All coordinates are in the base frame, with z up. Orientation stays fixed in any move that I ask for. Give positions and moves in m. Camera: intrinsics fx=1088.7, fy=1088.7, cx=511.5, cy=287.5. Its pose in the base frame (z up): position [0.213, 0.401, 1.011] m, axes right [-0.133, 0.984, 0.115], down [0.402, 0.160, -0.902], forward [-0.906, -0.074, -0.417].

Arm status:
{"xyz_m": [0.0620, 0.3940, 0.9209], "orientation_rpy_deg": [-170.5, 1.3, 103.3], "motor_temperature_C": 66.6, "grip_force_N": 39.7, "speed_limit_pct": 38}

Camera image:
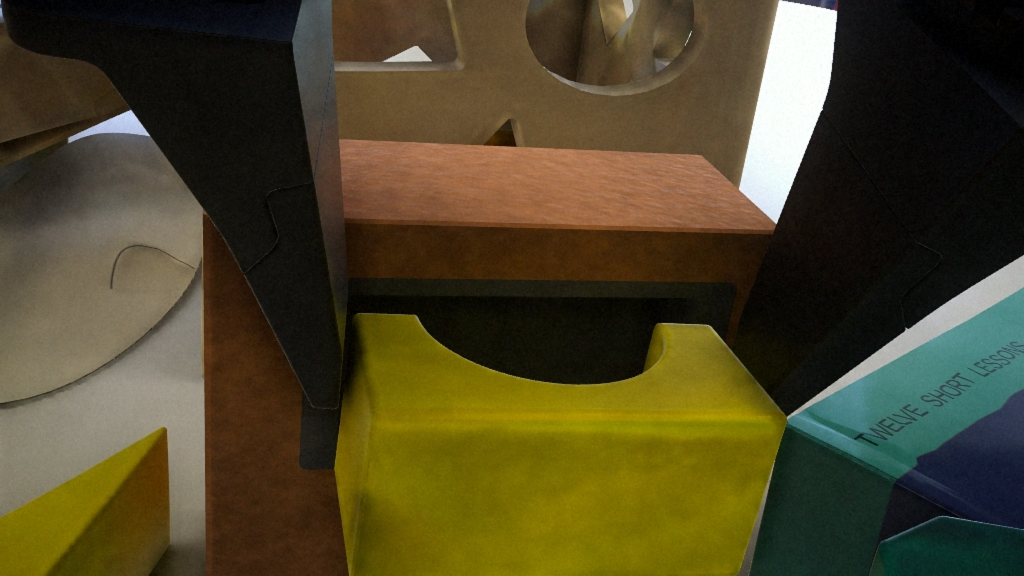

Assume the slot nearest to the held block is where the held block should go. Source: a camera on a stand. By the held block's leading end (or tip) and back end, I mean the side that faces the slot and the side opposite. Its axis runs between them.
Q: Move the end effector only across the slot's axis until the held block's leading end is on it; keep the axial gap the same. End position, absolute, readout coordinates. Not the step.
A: [0.0615, 0.3955, 0.9187]
